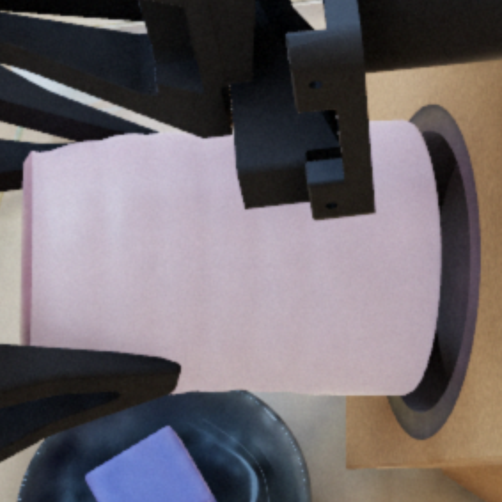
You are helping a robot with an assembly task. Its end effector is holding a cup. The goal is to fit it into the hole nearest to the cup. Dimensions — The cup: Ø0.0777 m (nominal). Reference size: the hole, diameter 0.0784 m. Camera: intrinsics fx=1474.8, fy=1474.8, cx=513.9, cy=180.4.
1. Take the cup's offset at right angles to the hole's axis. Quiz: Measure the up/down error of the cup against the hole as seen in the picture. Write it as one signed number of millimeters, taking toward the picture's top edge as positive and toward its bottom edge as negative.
+4 mm

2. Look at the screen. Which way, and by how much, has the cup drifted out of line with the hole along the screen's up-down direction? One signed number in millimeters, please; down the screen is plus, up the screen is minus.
-4 mm

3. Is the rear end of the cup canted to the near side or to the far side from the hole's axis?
Far side

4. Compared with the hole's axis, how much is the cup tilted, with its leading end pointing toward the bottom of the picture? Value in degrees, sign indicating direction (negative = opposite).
-2

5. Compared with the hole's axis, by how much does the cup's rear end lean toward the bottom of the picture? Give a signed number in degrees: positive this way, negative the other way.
2

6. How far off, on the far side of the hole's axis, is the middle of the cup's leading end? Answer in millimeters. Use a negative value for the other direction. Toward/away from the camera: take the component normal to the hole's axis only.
9

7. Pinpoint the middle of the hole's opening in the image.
(421, 270)

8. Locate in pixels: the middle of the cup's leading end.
(404, 257)

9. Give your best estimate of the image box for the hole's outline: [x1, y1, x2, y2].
[380, 130, 470, 412]

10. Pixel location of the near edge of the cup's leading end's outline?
(442, 258)

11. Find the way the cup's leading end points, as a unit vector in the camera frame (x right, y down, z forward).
[0.94, 0.02, 0.33]

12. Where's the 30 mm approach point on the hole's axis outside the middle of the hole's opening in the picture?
(316, 267)

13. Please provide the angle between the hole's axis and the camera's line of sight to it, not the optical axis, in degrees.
72°

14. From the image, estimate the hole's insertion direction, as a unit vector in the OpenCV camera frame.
[0.93, 0.05, 0.37]

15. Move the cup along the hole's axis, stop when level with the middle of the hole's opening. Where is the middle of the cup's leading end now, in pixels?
(412, 257)

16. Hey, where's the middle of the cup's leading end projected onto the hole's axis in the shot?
(413, 270)
